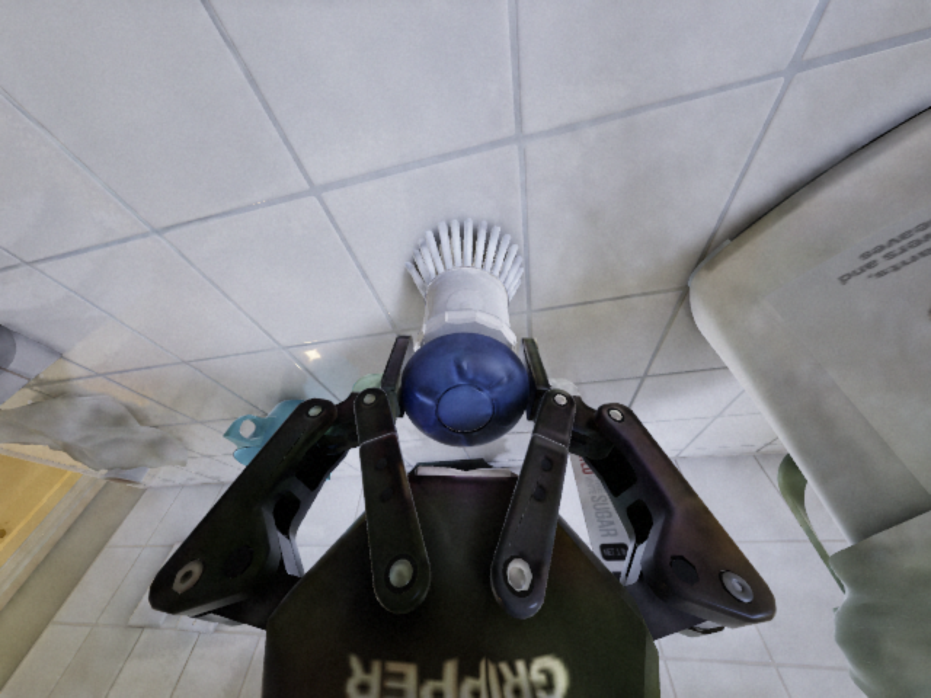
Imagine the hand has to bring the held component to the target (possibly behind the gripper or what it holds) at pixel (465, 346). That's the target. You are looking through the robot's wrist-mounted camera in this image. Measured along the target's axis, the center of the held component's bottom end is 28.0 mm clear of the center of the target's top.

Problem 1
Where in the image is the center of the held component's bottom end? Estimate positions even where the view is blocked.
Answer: (464, 391)
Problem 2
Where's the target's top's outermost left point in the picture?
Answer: (416, 345)
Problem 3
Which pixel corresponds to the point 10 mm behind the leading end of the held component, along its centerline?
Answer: (464, 404)
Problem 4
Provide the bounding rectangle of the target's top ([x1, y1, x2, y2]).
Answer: [416, 308, 514, 374]
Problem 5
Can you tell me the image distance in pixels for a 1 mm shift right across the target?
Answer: 1.9
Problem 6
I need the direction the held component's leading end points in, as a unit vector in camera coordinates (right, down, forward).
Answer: [0.00, -0.41, 0.91]
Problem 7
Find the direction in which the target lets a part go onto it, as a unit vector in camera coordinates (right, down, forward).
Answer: [0.01, -0.75, 0.66]
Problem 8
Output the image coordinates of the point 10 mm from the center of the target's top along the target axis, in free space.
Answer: (465, 360)
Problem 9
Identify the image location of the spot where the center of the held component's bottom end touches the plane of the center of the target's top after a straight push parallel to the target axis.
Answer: (465, 346)
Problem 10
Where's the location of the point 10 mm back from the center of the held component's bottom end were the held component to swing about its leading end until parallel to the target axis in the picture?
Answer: (464, 411)
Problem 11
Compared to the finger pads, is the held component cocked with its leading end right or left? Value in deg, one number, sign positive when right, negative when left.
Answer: 0
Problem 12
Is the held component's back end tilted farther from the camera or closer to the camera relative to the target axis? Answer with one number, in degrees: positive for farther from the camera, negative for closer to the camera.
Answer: -25
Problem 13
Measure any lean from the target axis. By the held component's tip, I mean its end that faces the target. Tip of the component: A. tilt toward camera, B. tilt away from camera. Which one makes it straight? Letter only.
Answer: A
